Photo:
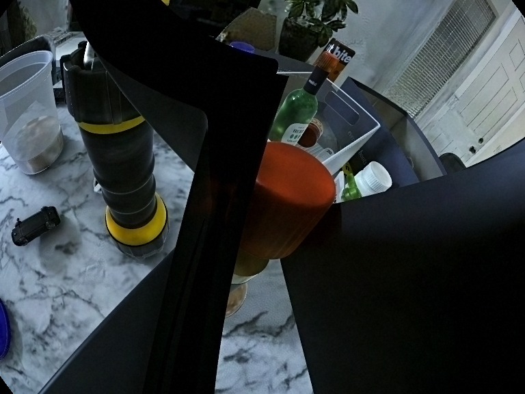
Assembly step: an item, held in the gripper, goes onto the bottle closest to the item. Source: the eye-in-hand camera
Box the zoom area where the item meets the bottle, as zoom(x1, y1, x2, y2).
zoom(170, 130, 340, 300)
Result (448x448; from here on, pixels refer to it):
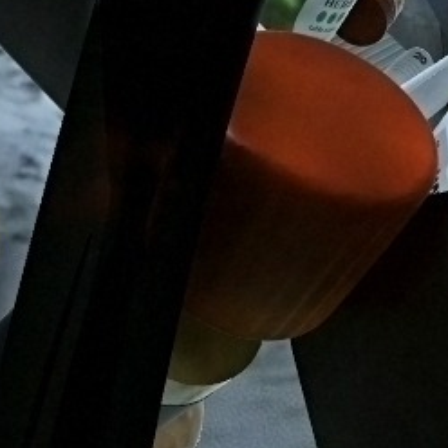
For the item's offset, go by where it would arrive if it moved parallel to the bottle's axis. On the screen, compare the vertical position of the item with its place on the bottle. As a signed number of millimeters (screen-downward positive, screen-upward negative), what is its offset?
-1.5 mm
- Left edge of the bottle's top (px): [122, 303]
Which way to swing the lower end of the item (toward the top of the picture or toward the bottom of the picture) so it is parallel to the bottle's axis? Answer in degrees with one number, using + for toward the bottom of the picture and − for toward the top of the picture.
-10.1
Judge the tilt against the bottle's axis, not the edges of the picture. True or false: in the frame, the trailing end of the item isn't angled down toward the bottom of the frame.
True
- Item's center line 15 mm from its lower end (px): [301, 156]
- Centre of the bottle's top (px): [196, 314]
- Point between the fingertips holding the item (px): [212, 235]
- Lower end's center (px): [248, 248]
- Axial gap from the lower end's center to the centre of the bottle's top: 18.7 mm
